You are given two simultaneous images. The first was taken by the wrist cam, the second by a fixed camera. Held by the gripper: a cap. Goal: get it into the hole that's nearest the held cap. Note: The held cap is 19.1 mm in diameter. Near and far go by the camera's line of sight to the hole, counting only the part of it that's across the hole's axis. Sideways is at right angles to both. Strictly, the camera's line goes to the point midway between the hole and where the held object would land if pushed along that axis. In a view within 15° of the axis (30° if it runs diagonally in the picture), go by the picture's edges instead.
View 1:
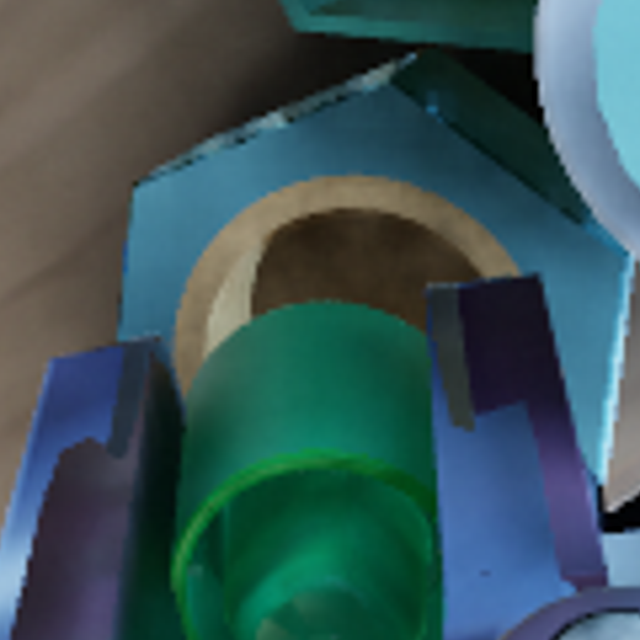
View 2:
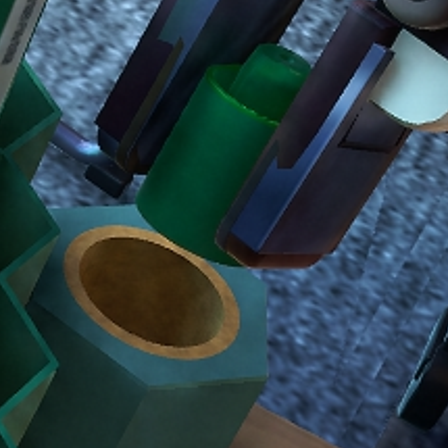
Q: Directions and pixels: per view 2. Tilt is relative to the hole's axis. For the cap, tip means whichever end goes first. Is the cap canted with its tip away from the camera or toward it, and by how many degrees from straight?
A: Tip toward the camera, 13.2°
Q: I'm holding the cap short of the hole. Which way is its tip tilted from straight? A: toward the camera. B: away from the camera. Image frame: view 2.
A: A
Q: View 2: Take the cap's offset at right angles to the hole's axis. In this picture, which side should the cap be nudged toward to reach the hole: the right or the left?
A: It should be nudged toward the left.
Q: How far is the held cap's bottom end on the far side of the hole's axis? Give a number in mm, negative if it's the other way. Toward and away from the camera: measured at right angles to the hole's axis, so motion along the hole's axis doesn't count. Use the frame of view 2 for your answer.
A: 2.0
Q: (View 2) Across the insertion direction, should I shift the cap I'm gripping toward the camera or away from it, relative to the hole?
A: I should shift it toward the camera.
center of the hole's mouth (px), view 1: (356, 361)
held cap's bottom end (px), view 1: (328, 439)
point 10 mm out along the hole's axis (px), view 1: (333, 395)
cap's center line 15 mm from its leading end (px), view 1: (325, 548)
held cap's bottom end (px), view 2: (199, 228)
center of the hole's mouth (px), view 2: (152, 291)
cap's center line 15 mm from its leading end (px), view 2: (247, 134)
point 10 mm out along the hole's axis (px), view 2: (180, 237)
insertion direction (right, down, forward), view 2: [-0.34, 0.73, 0.59]
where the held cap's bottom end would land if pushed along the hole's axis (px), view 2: (166, 288)
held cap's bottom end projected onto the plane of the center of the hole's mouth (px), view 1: (356, 399)
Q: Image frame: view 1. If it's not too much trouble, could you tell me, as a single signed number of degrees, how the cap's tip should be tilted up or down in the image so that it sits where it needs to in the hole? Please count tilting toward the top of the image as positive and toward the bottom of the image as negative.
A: -10.0°
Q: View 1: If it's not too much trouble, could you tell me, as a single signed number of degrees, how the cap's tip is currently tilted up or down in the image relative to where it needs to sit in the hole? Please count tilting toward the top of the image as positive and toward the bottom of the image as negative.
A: +10.0°
